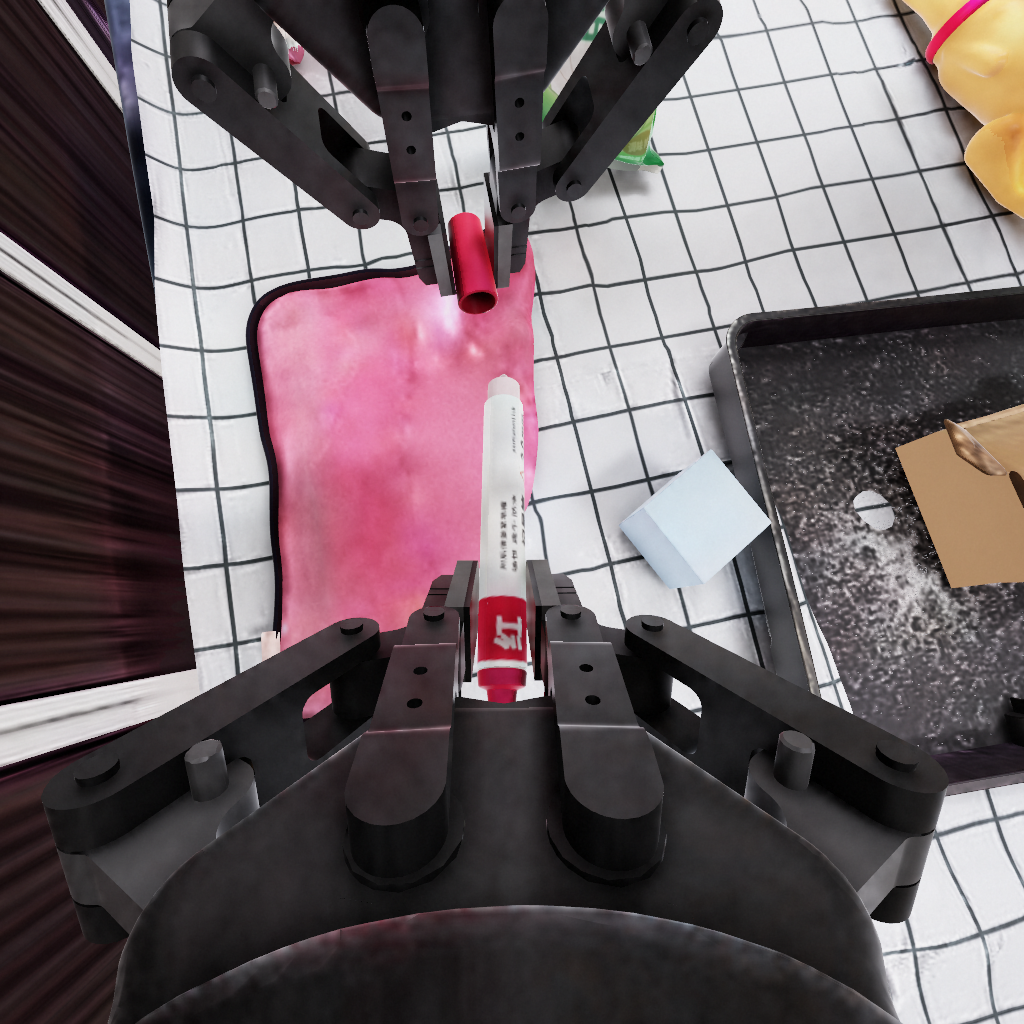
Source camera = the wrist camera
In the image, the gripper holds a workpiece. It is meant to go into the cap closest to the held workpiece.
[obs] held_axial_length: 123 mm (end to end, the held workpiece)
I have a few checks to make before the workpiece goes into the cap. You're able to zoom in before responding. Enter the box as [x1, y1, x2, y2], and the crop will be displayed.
[320, 210, 610, 500]
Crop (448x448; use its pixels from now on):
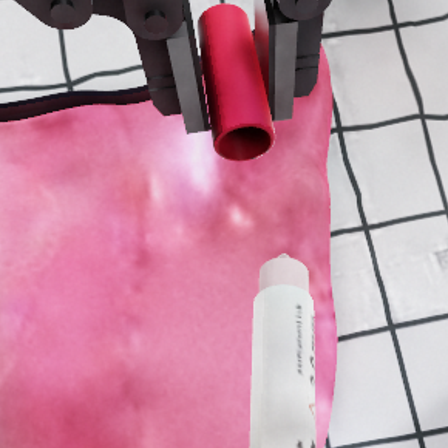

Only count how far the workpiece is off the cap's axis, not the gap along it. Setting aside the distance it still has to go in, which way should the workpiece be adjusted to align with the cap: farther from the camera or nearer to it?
Nearer

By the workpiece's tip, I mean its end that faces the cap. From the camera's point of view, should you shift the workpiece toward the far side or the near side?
The near side

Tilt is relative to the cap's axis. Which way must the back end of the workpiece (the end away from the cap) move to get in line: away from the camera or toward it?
Away from the camera

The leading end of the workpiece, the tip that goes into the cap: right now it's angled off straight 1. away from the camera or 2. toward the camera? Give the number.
1

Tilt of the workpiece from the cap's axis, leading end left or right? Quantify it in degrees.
Right, 9 deg

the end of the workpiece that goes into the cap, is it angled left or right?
right
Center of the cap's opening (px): (244, 143)
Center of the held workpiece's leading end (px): (283, 255)
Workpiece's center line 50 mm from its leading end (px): (283, 424)
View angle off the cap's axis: 56 deg
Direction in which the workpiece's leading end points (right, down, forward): [0.00, -0.90, 0.43]
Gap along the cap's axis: 30.0 mm
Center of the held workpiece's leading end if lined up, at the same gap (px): (264, 250)
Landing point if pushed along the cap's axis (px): (264, 152)
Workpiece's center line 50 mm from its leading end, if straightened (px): (318, 441)
